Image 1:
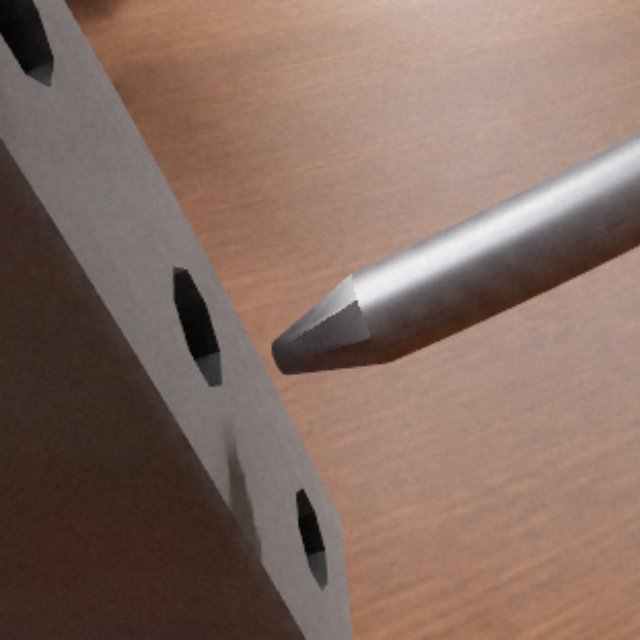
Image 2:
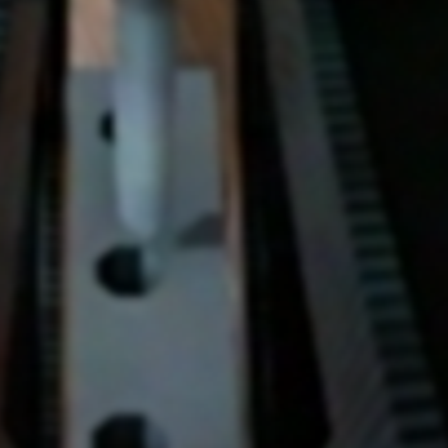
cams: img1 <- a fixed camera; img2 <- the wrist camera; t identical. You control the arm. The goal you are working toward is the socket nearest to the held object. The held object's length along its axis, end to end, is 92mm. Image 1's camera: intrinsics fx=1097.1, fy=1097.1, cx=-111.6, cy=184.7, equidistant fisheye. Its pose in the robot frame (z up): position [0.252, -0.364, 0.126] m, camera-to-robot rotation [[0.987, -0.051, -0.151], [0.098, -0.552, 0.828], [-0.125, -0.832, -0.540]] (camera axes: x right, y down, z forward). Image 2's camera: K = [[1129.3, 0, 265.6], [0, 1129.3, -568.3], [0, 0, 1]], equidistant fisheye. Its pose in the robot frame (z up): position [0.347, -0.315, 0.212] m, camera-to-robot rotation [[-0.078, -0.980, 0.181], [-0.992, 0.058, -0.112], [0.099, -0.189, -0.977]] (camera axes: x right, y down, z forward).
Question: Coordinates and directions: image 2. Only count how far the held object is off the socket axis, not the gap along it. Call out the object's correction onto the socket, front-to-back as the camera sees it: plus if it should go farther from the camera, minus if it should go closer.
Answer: -3.5 mm
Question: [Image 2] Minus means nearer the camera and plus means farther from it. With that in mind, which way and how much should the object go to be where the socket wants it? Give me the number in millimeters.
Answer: -3.5 mm
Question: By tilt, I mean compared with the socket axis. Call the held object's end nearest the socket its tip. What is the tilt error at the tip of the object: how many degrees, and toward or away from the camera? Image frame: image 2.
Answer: 6° away from the camera
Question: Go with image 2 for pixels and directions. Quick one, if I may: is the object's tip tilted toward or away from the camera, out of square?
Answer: Away
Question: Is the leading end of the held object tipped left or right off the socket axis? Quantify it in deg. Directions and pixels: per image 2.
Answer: 0°
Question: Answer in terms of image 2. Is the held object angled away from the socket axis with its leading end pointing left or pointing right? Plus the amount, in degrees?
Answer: 0°
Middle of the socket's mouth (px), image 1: [198, 326]
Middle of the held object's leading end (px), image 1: [277, 360]
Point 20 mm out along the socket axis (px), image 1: [461, 230]
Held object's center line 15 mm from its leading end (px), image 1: [469, 273]
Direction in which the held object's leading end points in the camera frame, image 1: [-0.76, 0.43, 0.48]
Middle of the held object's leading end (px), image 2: [145, 233]
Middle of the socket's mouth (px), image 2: [128, 271]
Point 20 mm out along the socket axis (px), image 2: [126, 187]
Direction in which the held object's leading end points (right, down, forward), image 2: [-0.07, 0.94, 0.35]
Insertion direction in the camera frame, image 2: [-0.06, 0.97, 0.25]
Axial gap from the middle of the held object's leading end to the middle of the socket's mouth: 4.7 mm
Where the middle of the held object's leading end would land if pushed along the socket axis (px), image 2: [145, 251]
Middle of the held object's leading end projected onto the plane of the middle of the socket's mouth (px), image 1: [217, 380]
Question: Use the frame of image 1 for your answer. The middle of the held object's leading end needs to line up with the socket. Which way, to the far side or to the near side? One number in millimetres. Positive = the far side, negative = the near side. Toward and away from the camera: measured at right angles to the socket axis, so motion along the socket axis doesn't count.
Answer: -0.6
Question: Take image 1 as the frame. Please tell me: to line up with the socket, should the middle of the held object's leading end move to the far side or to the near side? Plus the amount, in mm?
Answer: 0.6 mm to the near side
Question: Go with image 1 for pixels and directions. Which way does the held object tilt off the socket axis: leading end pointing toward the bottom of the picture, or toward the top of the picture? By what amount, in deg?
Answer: 4° down
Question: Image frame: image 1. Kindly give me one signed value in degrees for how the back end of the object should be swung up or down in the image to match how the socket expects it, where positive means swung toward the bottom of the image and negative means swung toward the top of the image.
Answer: +4°
